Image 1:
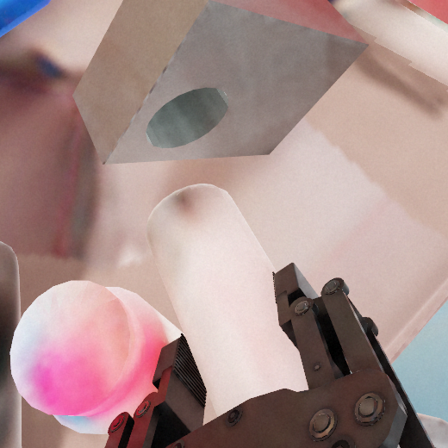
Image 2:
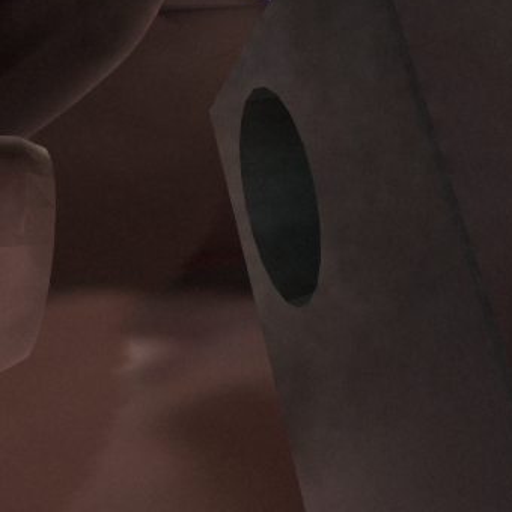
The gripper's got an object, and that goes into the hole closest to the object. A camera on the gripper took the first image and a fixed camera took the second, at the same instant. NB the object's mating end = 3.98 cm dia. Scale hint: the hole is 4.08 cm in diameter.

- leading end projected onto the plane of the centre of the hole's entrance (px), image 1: (155, 152)
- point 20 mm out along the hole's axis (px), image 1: (209, 154)
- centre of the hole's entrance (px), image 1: (188, 119)
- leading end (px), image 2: (31, 250)

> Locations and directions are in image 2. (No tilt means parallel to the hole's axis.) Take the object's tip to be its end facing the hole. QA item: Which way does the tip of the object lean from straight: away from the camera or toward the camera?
The tip leans 7° away from the camera.

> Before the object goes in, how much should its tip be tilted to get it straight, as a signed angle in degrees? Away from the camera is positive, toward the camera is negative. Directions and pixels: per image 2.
-7°
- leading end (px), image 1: (187, 213)
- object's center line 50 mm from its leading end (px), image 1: (239, 317)
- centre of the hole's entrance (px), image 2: (275, 196)
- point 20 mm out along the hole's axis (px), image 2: (146, 225)

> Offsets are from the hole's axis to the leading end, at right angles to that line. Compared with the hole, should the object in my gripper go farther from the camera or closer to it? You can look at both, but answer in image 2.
It should go closer to the camera.

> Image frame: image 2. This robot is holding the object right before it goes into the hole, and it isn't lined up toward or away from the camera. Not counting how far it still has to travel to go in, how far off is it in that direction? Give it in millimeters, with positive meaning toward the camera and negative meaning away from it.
-24 mm

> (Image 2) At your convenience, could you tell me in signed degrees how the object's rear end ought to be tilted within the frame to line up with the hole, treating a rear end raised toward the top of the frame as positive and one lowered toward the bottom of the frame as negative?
-11°

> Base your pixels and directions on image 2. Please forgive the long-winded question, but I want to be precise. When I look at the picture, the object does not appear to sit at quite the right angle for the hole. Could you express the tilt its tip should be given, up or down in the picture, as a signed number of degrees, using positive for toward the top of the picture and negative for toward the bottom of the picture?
+11°
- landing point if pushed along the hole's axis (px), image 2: (240, 202)
